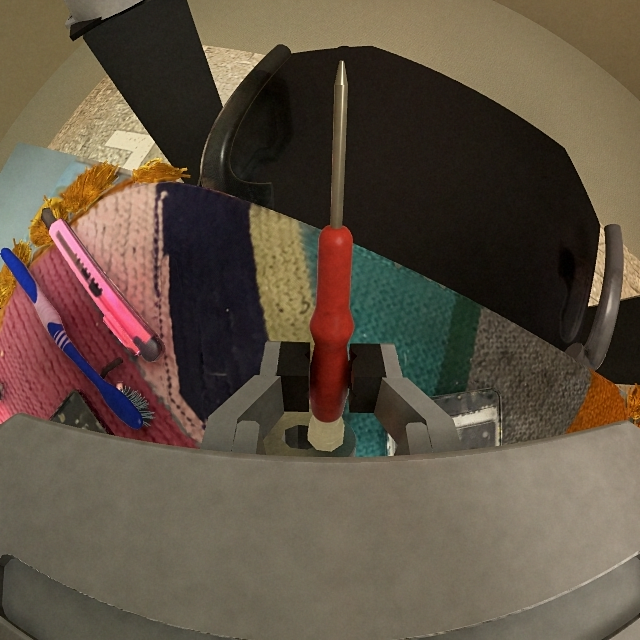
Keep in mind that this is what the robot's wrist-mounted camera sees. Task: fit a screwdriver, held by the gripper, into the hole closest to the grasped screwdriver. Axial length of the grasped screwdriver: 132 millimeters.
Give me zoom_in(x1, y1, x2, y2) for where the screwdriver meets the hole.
zoom_in(210, 300, 430, 520)
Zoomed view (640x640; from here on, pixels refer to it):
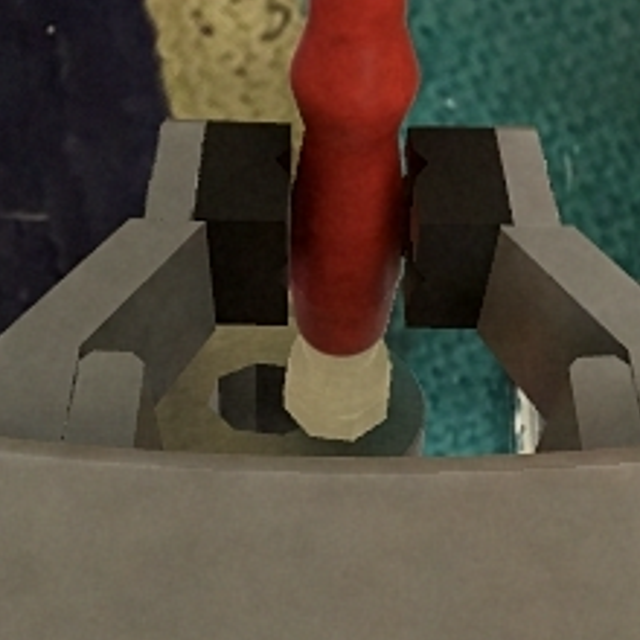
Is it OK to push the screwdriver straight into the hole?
No. Tilt the screwdriver's back end 19° farther from the camera, pivoting on its leading end. Move the screwdriver 10.3 mm left and 6.2 mm farther from the camera. Then push it straight in.
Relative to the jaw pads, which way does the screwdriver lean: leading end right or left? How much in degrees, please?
0°
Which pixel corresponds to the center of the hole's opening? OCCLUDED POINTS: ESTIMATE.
[268, 397]
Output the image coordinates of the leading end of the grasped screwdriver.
[337, 398]
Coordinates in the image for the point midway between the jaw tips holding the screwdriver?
[347, 156]
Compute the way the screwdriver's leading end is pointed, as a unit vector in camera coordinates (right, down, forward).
[-0.02, 0.81, 0.59]
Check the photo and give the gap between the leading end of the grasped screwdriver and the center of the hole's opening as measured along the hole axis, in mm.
4.9
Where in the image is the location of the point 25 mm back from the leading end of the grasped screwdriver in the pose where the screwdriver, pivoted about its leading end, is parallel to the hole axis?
[343, 252]
